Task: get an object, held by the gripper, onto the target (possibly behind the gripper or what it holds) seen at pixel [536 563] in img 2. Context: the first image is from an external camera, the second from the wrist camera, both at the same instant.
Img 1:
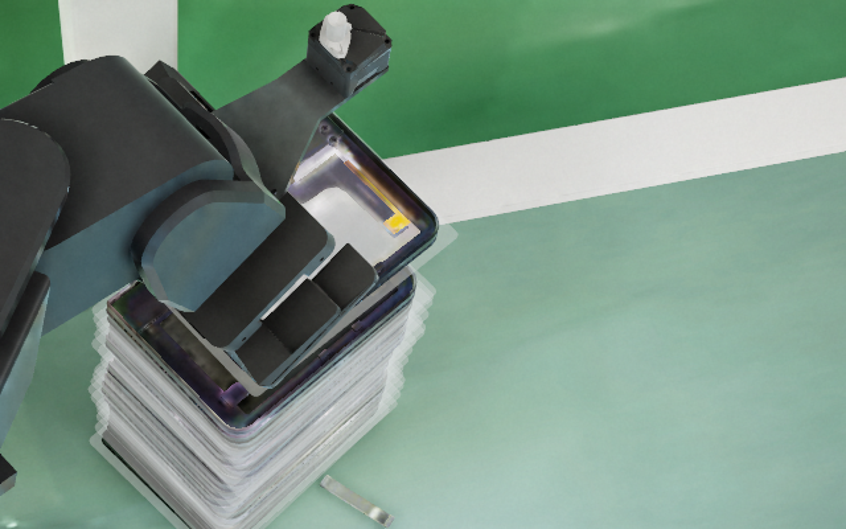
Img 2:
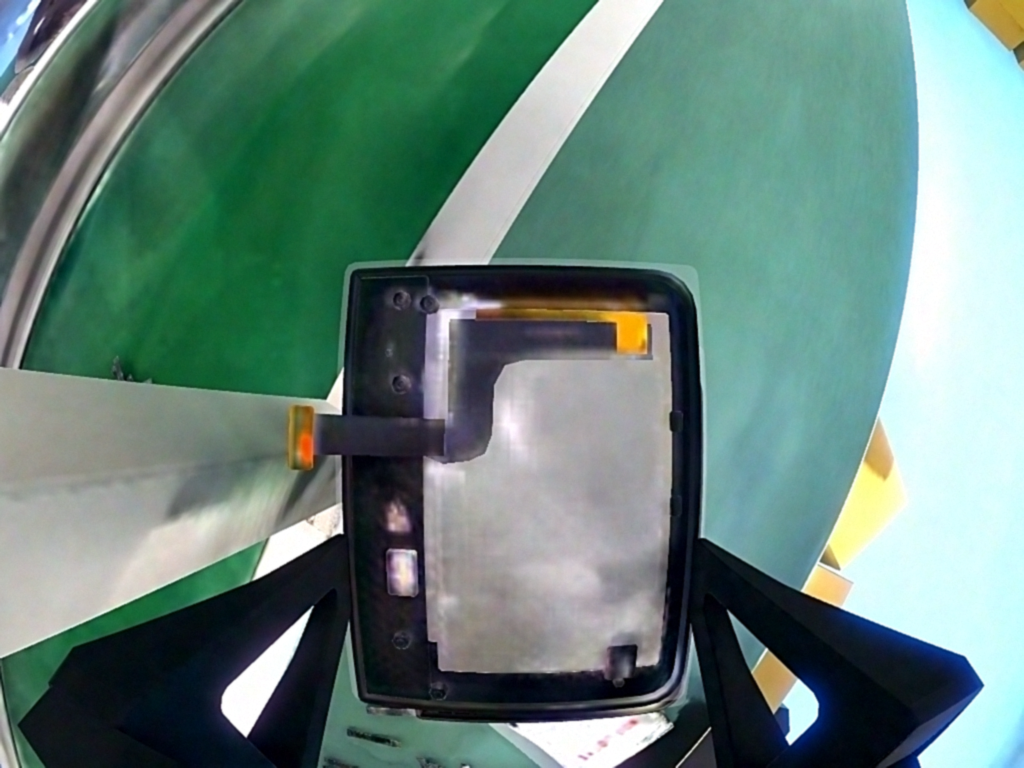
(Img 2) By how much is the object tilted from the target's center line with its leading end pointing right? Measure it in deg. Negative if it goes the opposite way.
-1
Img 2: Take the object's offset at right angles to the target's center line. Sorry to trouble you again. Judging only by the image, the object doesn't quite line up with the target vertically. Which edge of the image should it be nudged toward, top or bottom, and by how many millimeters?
Bottom, 21 mm
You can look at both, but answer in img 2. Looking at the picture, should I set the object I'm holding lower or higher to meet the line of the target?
lower
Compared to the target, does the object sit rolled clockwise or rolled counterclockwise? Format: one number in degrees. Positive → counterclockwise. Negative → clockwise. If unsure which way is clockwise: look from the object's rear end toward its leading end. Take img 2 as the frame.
-1
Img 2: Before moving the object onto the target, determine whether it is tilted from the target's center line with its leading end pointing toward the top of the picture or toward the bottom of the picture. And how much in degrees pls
1 deg down
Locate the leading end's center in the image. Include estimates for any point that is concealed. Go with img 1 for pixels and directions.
(287,240)
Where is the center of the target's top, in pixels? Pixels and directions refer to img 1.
(259,284)
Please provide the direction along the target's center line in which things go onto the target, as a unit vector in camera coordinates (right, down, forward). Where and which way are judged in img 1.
[-0.13, 0.47, 0.87]
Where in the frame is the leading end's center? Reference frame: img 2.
(521,503)
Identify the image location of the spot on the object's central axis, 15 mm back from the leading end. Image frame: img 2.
(523,514)
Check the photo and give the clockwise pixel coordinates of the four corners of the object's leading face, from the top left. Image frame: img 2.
(345,262), (696,266), (683,698), (353,698)
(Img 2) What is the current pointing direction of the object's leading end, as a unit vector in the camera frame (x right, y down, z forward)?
[0.00, 0.09, 1.00]
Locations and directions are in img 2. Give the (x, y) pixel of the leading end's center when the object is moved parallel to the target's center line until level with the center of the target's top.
(521,495)
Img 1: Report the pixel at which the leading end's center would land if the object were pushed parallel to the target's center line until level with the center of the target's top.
(286,252)
